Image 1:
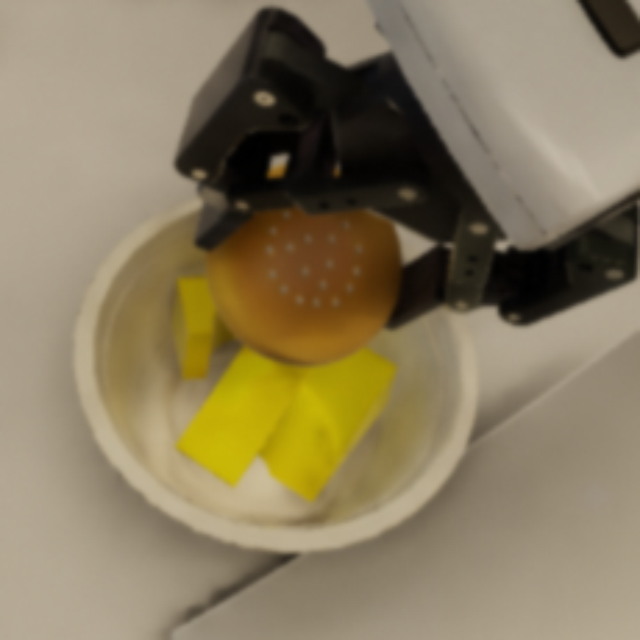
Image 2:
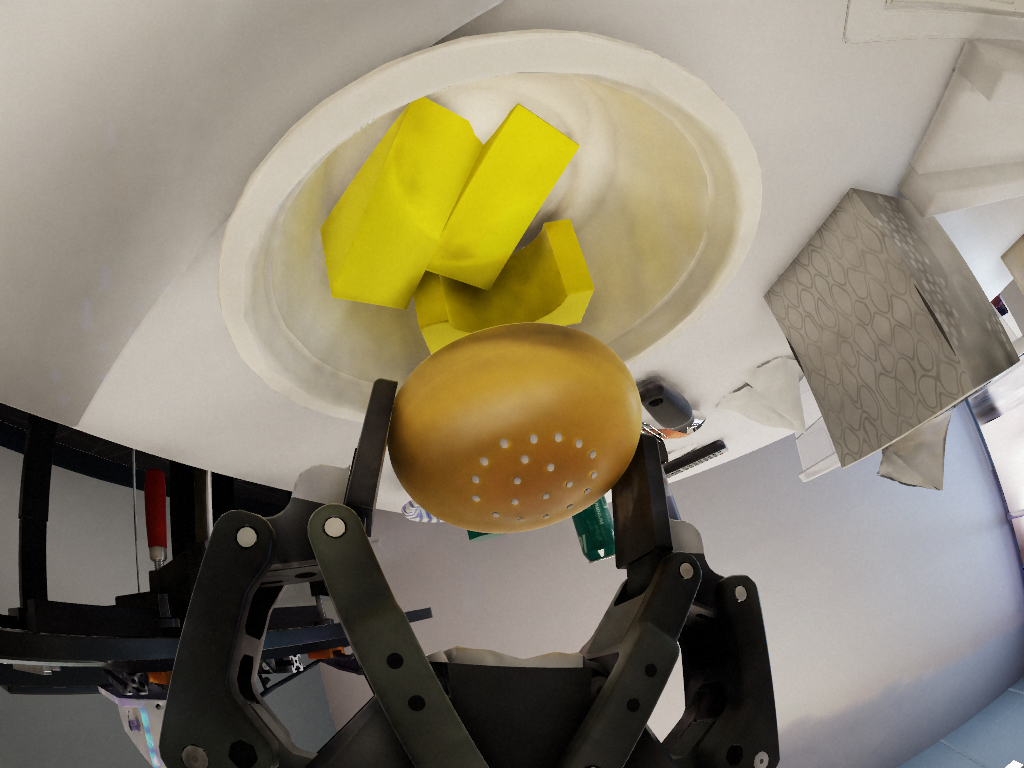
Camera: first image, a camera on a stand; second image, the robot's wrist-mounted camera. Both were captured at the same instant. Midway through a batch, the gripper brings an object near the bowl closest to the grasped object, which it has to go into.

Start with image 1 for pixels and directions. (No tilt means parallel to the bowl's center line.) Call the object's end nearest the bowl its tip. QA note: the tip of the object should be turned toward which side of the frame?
Right
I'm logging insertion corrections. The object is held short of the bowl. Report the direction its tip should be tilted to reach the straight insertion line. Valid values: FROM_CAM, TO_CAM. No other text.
TO_CAM
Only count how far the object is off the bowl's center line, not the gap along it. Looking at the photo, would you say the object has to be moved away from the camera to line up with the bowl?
No
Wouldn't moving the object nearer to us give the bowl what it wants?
Yes
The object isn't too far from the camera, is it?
Yes, it is.
